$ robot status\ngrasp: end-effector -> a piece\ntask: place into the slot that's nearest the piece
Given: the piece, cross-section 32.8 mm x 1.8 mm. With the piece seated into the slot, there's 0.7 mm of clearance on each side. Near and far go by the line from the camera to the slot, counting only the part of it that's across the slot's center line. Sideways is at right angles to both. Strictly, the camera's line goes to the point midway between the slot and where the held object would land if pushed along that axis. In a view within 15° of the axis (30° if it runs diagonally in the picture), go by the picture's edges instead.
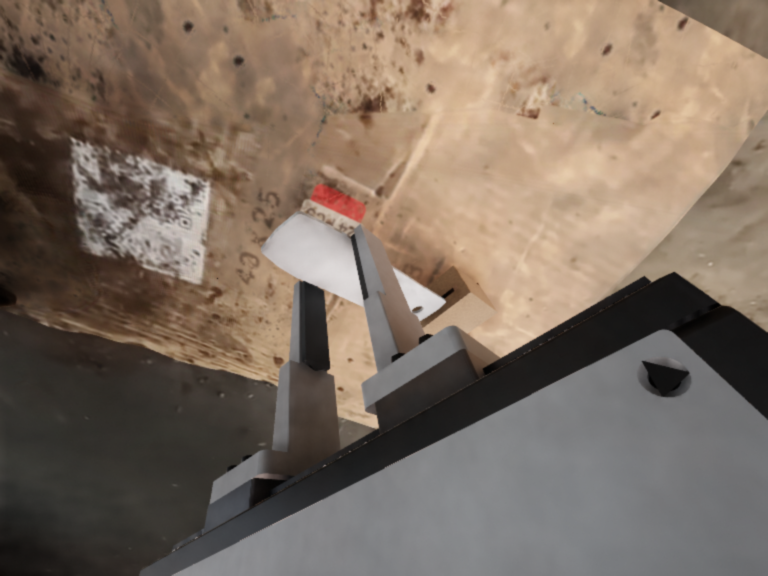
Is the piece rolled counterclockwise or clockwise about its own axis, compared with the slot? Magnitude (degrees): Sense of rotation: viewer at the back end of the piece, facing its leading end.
Clockwise, 3°
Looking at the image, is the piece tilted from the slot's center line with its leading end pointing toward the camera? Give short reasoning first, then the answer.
If it were straight, the piece would be seen about 40° from end-on
It's seen about 32° from end-on
Its back end leans 40 - 32 = 8° toward the camera, so its leading end points away from the camera
So: No
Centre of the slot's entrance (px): [434, 304]
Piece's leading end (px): [427, 315]
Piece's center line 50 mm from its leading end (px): [385, 291]
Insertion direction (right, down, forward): [0.66, 0.37, 0.65]
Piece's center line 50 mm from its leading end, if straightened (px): [377, 288]
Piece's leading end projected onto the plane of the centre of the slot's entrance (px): [430, 316]
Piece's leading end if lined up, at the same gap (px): [431, 302]
